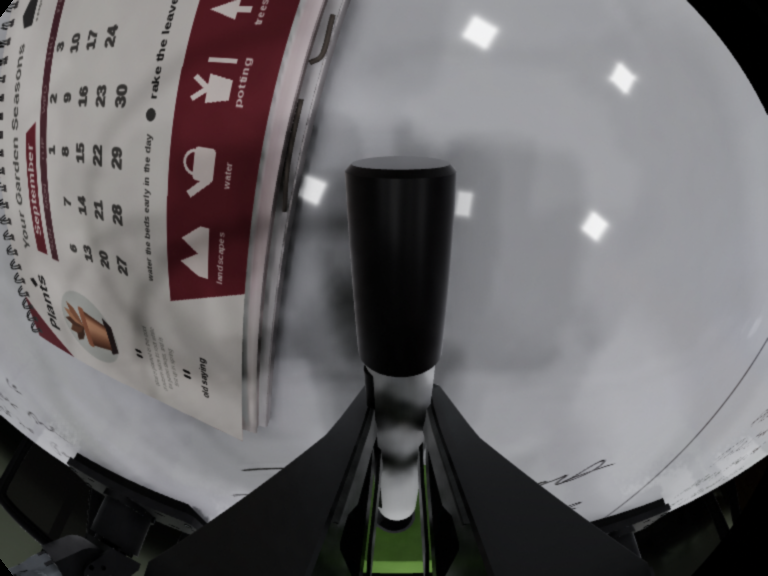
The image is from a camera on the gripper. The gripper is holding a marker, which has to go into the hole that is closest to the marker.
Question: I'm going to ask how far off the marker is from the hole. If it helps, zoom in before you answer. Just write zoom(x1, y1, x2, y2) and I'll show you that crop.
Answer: zoom(320, 430, 440, 550)
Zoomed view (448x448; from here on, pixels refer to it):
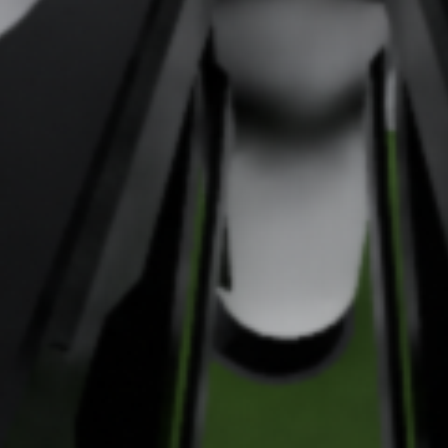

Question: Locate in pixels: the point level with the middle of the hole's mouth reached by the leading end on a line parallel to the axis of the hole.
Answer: (286, 316)

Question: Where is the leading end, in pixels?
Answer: (287, 280)

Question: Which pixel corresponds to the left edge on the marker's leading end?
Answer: (217, 279)

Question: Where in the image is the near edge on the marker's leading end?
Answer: (286, 341)

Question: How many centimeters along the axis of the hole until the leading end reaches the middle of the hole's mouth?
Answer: 1.40 cm

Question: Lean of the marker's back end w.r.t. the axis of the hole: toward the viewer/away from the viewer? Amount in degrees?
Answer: 0°

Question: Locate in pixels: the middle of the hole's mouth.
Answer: (274, 317)

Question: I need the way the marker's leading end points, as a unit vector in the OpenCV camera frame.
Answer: [0.02, 0.86, 0.50]

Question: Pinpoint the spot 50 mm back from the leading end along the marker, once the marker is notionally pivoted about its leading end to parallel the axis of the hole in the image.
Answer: (289, 82)

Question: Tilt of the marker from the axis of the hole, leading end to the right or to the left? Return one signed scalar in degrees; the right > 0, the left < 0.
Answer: 0

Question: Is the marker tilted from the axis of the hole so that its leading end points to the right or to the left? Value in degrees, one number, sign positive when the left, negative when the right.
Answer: 0

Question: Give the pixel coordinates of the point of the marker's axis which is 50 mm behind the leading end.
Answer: (292, 84)
